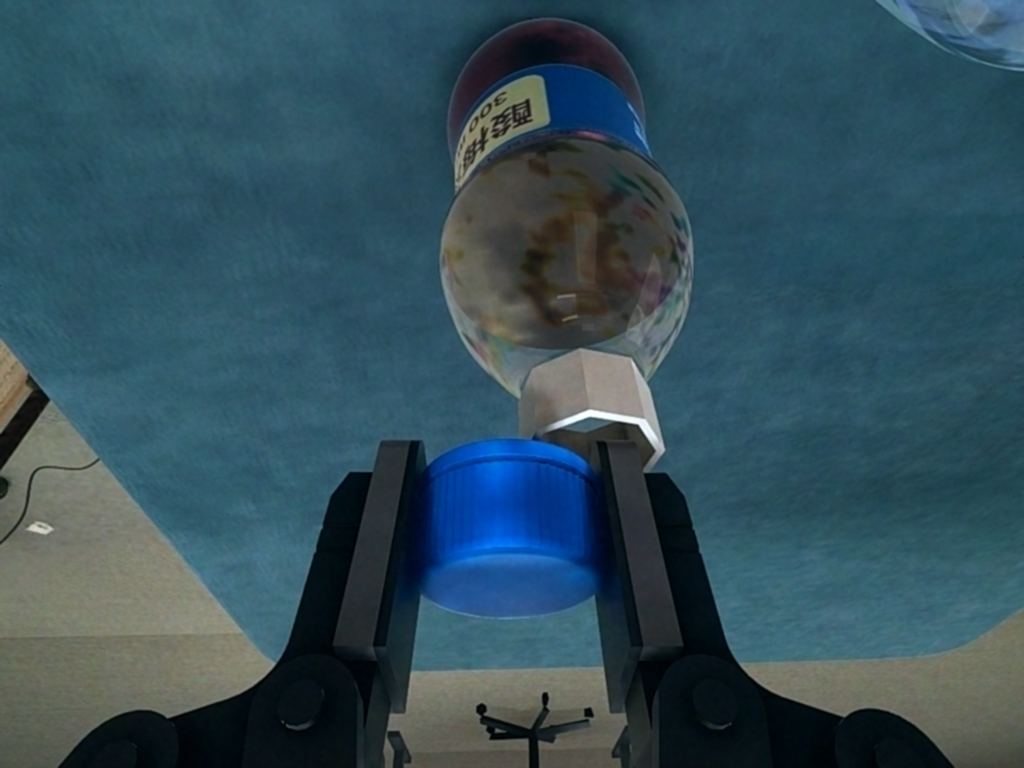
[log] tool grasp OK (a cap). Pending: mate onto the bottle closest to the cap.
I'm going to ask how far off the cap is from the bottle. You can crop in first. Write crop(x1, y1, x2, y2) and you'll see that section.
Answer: crop(220, 238, 750, 768)
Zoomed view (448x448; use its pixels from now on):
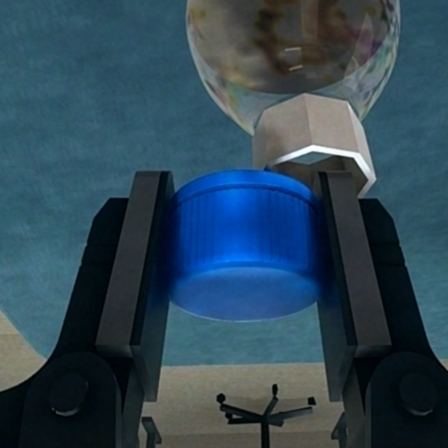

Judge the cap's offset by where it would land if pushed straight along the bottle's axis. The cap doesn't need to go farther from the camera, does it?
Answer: No, it doesn't.

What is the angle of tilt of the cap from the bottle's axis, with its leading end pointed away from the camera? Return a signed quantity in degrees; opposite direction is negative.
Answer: -4.2

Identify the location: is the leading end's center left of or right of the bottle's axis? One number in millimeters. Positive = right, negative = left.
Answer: -15.0

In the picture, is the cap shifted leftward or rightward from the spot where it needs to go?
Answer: It's shifted leftward.
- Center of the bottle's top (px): [314, 185]
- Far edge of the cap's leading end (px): [250, 244]
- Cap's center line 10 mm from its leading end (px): [244, 256]
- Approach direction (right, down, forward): [-0.02, -0.72, 0.69]
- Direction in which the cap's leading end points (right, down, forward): [-0.01, -0.77, 0.64]
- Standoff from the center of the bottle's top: 4.2 mm
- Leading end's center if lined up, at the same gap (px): [316, 201]
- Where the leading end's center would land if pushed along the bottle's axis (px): [243, 194]
